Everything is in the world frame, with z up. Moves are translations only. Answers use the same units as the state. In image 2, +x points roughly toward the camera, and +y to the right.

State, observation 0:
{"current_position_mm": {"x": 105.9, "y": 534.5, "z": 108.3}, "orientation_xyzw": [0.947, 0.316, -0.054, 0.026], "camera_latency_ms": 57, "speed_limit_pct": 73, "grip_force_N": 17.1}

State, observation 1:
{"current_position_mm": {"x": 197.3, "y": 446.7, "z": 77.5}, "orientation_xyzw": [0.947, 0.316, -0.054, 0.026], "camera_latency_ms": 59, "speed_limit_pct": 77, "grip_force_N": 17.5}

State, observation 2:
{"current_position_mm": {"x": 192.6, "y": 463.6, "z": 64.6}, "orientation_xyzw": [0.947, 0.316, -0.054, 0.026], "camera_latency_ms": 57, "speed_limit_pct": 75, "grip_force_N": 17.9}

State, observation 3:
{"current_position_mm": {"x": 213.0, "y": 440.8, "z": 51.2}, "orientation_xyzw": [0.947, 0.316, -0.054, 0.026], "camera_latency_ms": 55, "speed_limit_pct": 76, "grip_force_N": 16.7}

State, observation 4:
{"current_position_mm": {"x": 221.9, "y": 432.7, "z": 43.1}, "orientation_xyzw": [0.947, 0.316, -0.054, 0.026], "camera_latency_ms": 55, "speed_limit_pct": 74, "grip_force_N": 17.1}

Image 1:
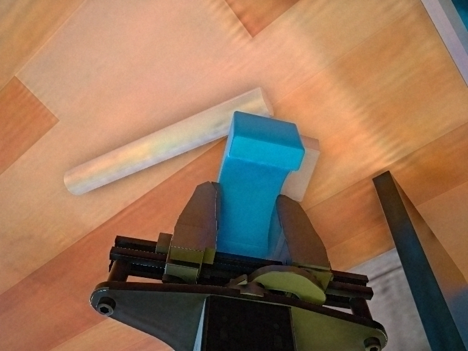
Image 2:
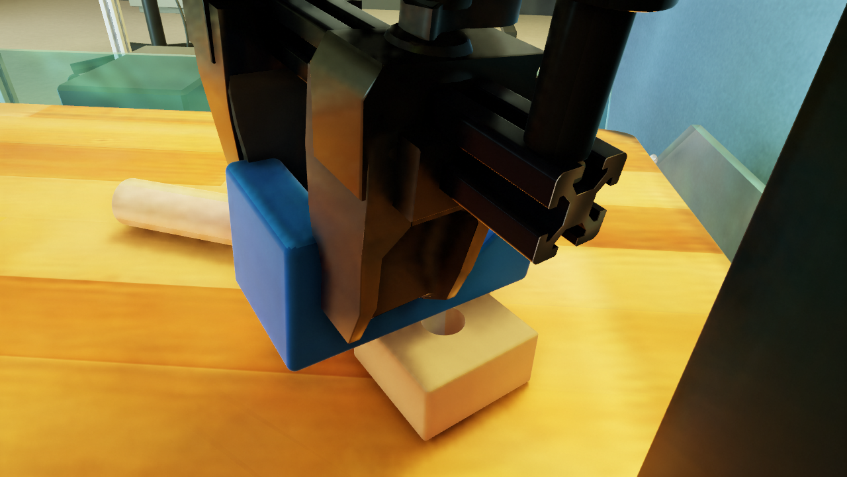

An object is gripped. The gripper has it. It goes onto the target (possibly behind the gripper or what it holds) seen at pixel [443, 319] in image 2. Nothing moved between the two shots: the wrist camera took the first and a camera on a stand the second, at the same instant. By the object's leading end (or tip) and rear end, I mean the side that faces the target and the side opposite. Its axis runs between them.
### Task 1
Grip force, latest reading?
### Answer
17.1 N

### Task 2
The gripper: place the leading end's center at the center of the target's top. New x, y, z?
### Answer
{"x": 231.2, "y": 445.0, "z": 40.0}

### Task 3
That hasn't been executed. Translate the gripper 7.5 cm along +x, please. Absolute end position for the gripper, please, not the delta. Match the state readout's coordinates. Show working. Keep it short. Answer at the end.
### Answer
Now at {"x": 221.9, "y": 432.7, "z": 43.1}
Move by {"x": 75.0, "y": 0.0, "z": 0.0}
x: 221.9 + 75.0 = 296.9
y: 432.7 + 0.0 = 432.7
z: 43.1 + 0.0 = 43.1
Answer: {"x": 296.9, "y": 432.7, "z": 43.1}

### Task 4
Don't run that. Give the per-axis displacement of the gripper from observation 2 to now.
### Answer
{"x": 29.3, "y": -30.9, "z": -21.5}
